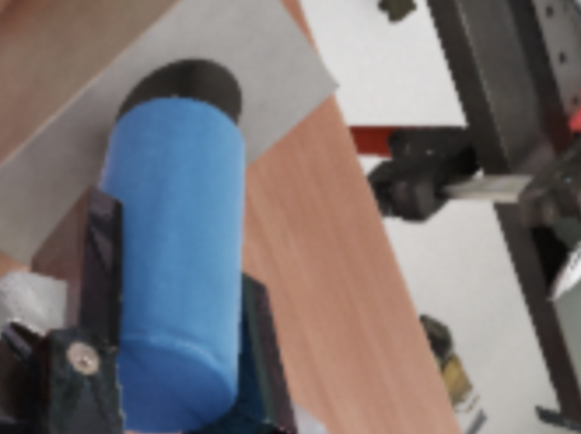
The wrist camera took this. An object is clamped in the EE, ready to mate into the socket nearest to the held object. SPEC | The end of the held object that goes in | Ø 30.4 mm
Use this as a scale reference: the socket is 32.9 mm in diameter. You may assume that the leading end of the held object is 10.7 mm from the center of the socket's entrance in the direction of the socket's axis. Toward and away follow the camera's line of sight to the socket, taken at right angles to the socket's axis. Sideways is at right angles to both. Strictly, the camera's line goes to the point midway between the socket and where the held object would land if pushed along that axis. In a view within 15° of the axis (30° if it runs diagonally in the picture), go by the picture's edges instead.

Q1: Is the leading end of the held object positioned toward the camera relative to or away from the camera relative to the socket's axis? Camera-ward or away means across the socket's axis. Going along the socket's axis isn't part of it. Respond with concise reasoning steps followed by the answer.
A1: Leading end at [177, 149], socket at [179, 120]
Gap along the axis ≈ 10.7 mm
Pushed straight in, it lands at [159, 123]
Its miss has a component of 9.4 px toward the camera
Scale that way ≈ 3.24 px/mm
Offset = 9.4 / 3.24 = 2.9 mm
Final answer: toward
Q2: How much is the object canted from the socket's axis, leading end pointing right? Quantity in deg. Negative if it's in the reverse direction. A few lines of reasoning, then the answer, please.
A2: Leading end at [177, 149]
50 mm back along its center line: [153, 337]
If it were straight, that would be at [288, 310]
The difference has a component of 125.2 px left
At about 5.75 px/mm, that's 125.2 / 5.75 = 21.8 mm
Its back end leans asin(21.8 / 50) = 26° that way, so its leading end points right
Final answer: 26
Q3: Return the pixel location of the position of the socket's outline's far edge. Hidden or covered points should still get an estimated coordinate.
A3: [207, 161]
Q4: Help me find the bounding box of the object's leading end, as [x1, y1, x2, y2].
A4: [110, 95, 245, 197]
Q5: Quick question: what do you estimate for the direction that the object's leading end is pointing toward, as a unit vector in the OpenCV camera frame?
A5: [0.09, -0.67, 0.73]
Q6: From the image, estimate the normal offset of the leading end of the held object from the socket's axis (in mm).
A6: 5.1 mm
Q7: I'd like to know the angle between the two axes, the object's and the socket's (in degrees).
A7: 28°
